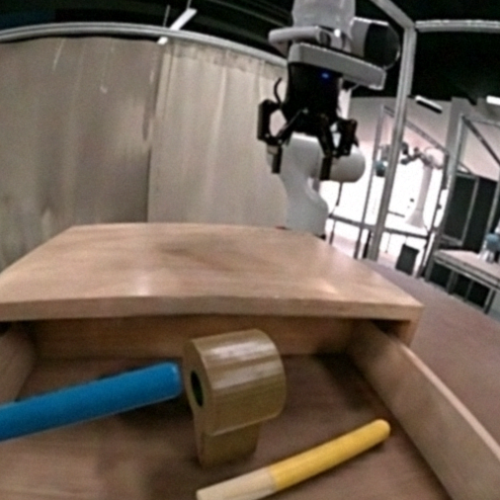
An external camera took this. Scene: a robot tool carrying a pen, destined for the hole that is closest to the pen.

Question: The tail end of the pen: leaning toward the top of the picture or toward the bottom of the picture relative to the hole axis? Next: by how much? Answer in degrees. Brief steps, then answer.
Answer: Leading end at [179, 376]
50 mm back along its center line: [69, 405]
If it were straight, that would be at [66, 399]
The difference has a component of 6.3 px toward the bottom of the picture
At about 2.46 px/mm, that's 6.3 / 2.46 = 2.6 mm
Its tail end leans asin(2.6 / 50) = 3° that way, so its leading end points toward the top of the picture
Answer: down, 3°
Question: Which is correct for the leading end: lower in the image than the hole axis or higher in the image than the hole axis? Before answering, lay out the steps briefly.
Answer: Leading end at [179, 376], hole at [196, 388]
Gap along the axis ≈ 9.2 mm
Pushed straight in, it lands at [199, 372]
Its miss has a component of 14.8 px toward the top of the picture
Scale that way ≈ 2.19 px/mm
Offset = 14.8 / 2.19 = 6.8 mm
Answer: higher
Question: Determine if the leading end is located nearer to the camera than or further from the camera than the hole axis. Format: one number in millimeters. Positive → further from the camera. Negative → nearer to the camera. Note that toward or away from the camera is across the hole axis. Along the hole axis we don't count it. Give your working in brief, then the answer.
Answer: Leading end at [179, 376], hole at [196, 388]
Gap along the axis ≈ 9.2 mm
Pushed straight in, it lands at [199, 372]
Its miss has a component of 6.1 px nearer to the camera
Scale that way ≈ 0.57 px/mm
Offset = 6.1 / 0.57 = 10.7 mm
Answer: -10.7
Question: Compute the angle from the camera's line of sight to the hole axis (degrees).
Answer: 75°
